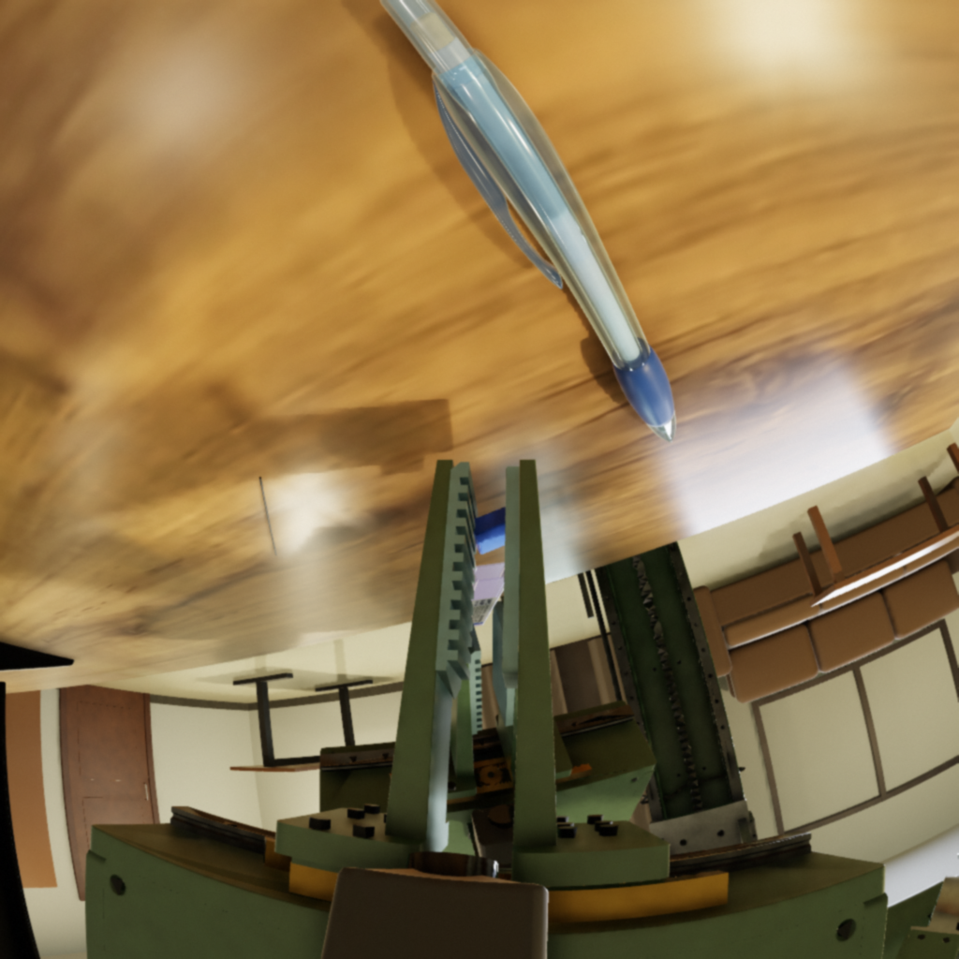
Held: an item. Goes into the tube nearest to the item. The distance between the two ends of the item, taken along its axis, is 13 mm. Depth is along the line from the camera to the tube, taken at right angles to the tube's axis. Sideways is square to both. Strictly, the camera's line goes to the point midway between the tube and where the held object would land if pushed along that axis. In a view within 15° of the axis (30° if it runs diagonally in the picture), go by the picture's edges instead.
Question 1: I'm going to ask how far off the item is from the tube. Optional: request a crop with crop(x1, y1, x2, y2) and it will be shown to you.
crop(420, 490, 530, 600)
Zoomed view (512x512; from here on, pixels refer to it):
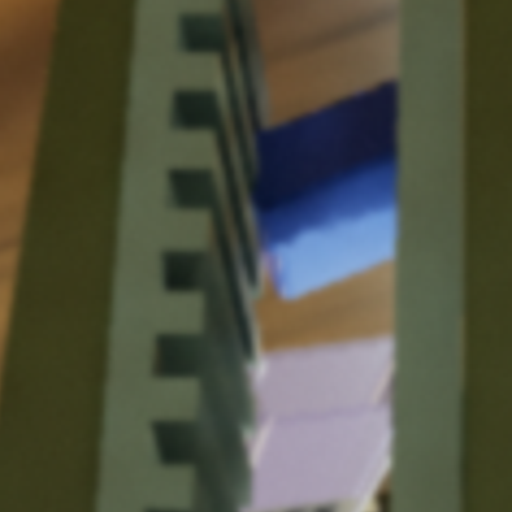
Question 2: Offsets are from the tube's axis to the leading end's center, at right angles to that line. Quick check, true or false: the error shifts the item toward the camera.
False
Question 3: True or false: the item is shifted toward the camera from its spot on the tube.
False
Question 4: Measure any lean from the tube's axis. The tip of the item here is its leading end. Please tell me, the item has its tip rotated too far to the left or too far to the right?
Too far to the right.
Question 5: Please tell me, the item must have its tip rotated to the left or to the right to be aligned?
To the left.
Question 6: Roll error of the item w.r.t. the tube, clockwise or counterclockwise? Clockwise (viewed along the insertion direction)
Counterclockwise
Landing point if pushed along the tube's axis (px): x=330, y=290
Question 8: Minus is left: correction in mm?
2 mm
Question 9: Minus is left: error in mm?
-2 mm
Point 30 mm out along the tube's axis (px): x=415, y=193
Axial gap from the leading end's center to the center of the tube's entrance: 7 mm
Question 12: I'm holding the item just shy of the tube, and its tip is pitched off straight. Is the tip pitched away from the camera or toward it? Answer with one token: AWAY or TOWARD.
TOWARD
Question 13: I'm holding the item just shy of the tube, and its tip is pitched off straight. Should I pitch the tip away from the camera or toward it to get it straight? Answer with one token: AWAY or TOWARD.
AWAY
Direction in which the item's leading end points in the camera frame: [0.08, 0.58, 0.81]
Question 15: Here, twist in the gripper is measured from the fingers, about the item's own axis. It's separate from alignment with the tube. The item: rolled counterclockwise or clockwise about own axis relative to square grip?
Counterclockwise
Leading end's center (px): x=344, y=252
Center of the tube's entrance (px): x=337, y=379
